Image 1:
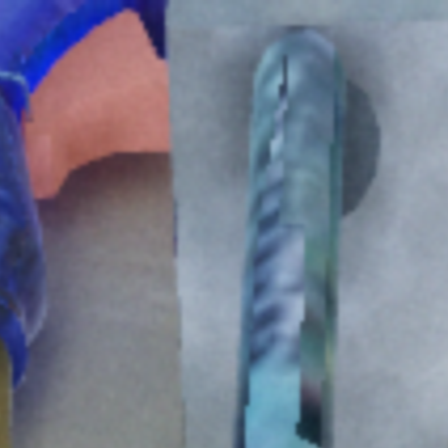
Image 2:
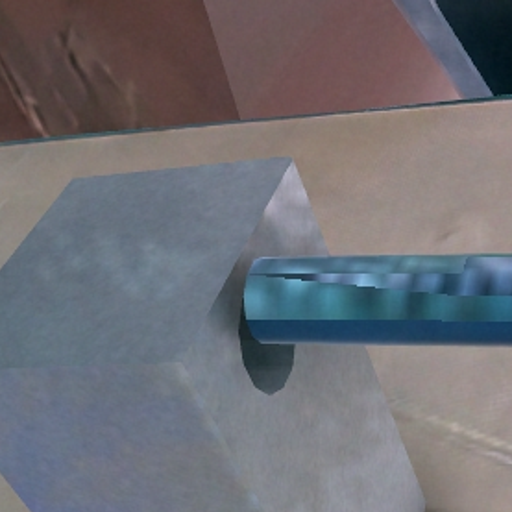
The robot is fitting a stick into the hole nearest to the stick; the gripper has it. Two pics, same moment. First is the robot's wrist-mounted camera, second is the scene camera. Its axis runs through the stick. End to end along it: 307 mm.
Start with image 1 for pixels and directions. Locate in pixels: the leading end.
[298, 90]
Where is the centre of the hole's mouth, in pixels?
[316, 155]
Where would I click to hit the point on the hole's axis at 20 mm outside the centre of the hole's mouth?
[309, 278]
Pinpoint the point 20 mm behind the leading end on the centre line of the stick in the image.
[292, 235]
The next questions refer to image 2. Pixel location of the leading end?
[262, 300]
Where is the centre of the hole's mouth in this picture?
[268, 335]
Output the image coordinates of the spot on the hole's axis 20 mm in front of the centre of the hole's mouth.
[417, 328]
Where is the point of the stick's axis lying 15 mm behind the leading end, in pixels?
[382, 300]
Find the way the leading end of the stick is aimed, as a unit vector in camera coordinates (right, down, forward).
[-0.97, -0.02, 0.26]
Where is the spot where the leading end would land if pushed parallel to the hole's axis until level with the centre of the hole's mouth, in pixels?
[240, 301]
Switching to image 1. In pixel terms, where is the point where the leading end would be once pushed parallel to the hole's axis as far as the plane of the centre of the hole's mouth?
[300, 71]
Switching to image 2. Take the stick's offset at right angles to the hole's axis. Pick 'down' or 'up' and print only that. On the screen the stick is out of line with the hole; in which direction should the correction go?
down
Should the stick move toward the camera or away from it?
away
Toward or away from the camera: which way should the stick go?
Away from the camera
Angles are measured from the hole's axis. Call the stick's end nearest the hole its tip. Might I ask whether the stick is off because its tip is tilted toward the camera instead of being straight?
Yes
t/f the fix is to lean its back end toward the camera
true
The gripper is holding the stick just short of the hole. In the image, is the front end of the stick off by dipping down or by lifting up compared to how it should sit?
up
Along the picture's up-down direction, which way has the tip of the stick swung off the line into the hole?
Upward
